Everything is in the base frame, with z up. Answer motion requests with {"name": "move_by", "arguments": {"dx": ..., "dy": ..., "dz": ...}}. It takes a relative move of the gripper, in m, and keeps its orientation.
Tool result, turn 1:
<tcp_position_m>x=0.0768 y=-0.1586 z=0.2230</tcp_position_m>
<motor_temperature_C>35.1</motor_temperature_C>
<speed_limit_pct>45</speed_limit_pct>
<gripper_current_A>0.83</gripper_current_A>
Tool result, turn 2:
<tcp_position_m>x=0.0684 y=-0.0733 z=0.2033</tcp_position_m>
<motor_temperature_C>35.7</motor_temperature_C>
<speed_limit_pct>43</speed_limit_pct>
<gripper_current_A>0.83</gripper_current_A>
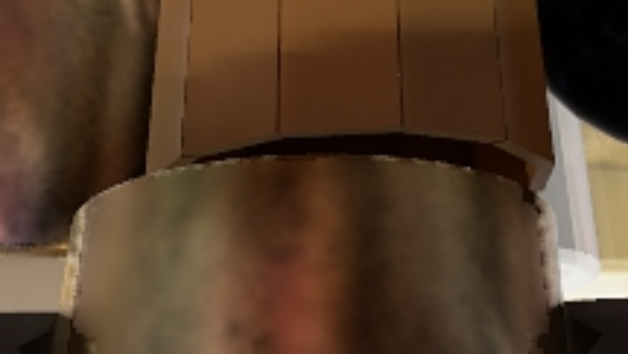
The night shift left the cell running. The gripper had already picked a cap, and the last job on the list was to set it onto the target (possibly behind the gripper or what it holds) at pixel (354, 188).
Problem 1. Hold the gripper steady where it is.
{"name": "move_by", "arguments": {"dx": 0.0000, "dy": 0.0000, "dz": 0.0000}}
